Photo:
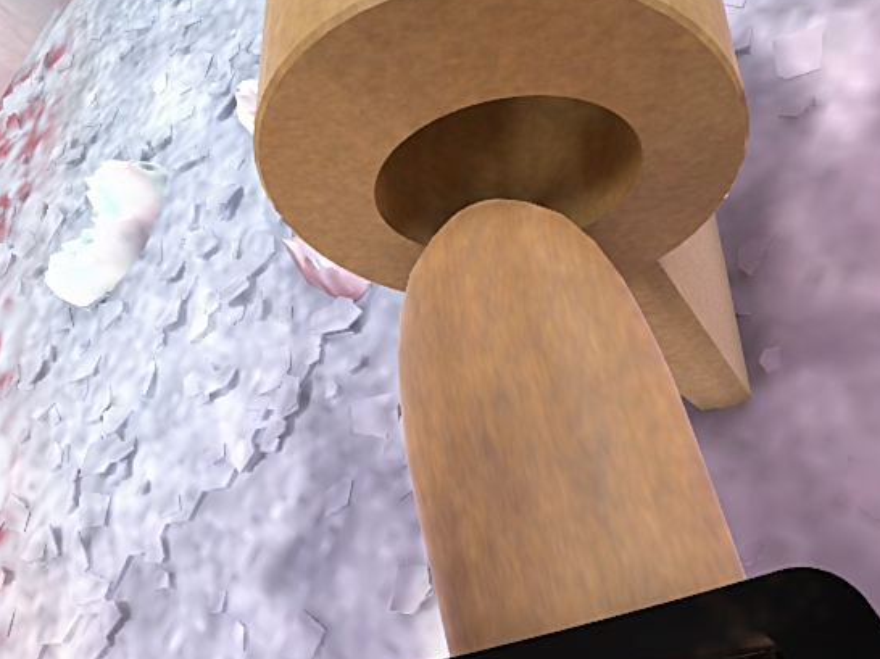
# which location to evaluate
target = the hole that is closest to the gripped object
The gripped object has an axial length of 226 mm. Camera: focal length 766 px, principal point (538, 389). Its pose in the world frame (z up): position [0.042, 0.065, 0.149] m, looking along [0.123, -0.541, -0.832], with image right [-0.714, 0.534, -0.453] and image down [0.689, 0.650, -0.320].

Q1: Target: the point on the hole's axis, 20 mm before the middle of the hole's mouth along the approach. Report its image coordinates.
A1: (518, 343)

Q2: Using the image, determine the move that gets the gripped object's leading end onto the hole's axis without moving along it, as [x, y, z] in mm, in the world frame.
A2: [-3.4, 2.1, 0.3]

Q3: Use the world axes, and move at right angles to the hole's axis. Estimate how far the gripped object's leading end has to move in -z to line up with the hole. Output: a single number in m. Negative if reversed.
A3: -0.0003

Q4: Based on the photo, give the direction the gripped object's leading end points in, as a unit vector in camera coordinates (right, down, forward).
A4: [-0.27, -0.90, 0.34]

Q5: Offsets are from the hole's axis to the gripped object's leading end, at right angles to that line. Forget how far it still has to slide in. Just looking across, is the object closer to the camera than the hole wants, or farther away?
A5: farther away

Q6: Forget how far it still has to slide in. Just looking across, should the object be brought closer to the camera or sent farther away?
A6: closer

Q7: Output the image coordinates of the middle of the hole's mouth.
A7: (506, 185)

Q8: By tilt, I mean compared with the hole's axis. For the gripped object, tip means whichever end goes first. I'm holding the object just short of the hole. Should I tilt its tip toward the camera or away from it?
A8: Away from the camera.

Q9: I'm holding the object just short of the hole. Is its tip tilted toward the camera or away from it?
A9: Toward the camera.

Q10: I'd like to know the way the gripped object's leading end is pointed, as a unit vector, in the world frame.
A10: [-0.39, -0.91, 0.13]

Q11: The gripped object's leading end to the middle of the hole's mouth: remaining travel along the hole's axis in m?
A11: 0.0024 m

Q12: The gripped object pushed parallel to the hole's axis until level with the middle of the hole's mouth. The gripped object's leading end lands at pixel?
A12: (477, 198)

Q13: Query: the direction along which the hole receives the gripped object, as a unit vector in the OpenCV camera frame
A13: [-0.07, -0.92, 0.39]

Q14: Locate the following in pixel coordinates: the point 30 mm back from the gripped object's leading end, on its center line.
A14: (550, 461)
